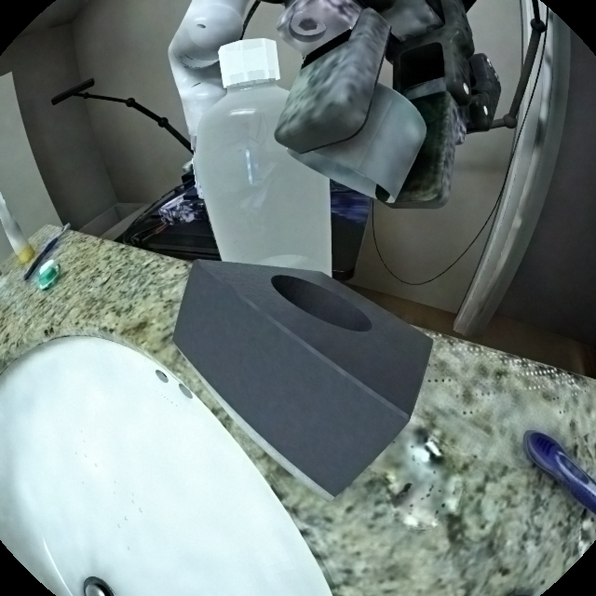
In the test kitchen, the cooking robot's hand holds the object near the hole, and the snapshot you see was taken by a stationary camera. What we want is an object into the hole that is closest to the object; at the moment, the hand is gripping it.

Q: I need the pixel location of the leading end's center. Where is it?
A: (340, 175)
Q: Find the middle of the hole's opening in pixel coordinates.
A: (322, 300)
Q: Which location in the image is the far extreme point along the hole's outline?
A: (325, 288)
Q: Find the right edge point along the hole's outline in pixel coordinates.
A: (371, 324)
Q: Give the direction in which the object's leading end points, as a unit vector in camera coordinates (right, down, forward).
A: [-0.42, 0.85, 0.32]
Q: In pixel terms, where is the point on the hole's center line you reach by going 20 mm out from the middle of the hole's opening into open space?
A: (352, 239)
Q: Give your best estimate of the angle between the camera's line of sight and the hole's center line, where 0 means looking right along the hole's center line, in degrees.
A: 75.2
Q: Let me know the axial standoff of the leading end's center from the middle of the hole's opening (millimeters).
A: 34.0
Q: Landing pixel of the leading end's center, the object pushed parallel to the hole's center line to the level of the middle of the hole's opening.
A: (287, 290)
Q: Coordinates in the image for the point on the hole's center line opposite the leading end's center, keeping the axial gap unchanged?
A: (373, 195)
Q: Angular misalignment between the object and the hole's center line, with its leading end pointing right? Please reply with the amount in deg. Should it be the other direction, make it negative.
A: -1.5
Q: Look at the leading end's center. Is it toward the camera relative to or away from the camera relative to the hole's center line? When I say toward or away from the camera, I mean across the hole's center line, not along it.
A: toward
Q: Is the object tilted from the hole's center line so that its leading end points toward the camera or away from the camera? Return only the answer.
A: away
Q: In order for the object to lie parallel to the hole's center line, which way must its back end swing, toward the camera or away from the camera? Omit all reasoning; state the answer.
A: away
